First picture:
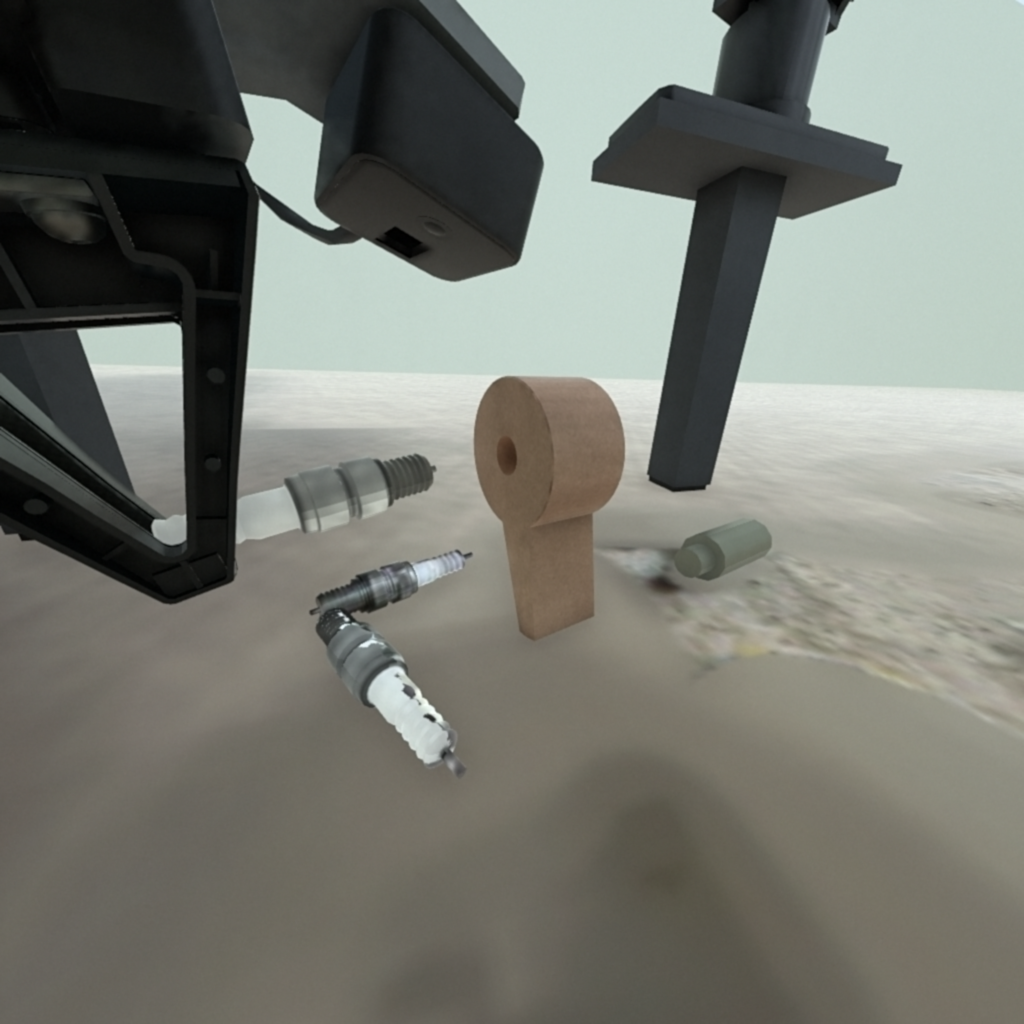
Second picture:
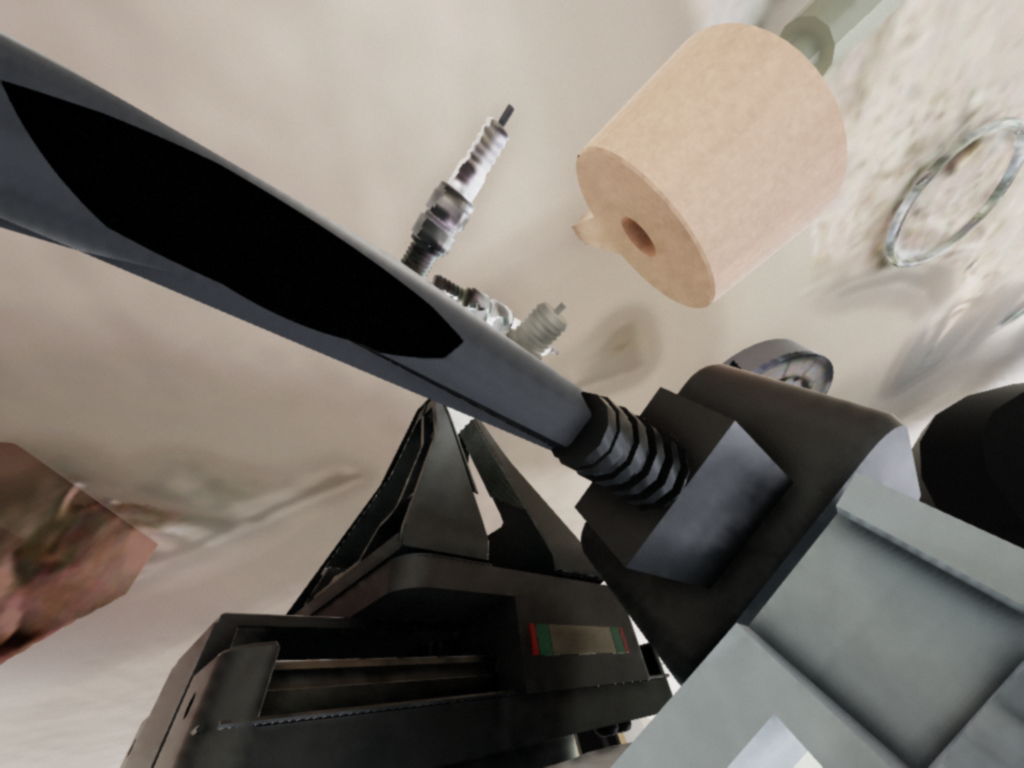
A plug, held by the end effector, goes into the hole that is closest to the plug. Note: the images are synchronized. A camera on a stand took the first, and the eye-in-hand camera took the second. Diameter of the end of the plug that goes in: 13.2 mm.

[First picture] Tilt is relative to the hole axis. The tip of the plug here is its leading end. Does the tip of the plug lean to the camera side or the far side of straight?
It leans to the far side, by 6°.

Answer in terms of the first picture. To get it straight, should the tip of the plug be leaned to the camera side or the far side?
Lean it 6° to the camera side.

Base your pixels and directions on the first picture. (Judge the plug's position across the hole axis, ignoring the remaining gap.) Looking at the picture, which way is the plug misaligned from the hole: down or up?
Down

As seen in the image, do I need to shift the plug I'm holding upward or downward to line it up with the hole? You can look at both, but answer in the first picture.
upward

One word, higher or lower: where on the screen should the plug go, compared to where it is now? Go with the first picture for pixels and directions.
higher

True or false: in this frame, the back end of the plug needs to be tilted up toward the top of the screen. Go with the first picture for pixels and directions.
True

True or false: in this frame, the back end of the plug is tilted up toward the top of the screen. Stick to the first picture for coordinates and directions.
False

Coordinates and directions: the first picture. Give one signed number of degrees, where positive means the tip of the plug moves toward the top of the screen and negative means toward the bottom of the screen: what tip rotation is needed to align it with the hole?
-8
